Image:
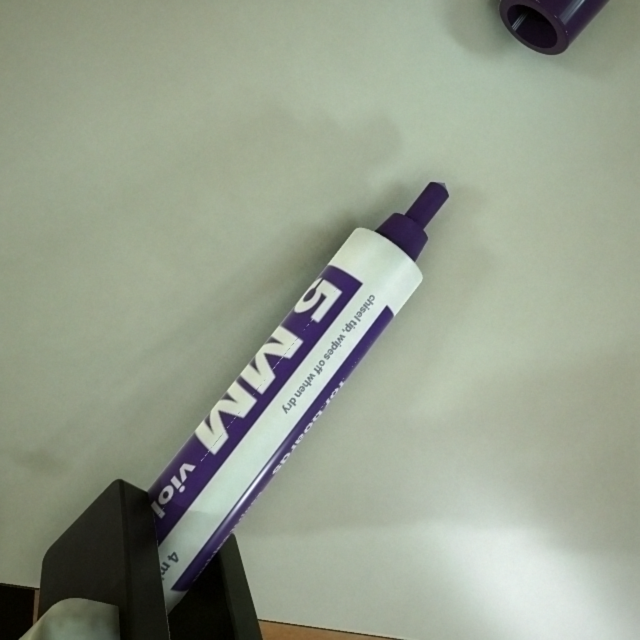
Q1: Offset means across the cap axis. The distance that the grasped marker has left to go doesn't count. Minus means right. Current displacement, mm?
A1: -5 mm

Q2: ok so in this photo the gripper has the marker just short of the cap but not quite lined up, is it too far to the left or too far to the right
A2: too far to the right

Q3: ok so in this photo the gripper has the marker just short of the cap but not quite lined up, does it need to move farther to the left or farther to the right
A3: farther to the left

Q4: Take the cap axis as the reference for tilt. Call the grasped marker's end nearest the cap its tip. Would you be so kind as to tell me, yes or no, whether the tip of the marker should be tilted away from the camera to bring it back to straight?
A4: No

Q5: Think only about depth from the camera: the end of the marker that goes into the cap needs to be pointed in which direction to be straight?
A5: Toward the camera

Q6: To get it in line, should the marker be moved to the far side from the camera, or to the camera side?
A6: To the camera side, 6 mm.
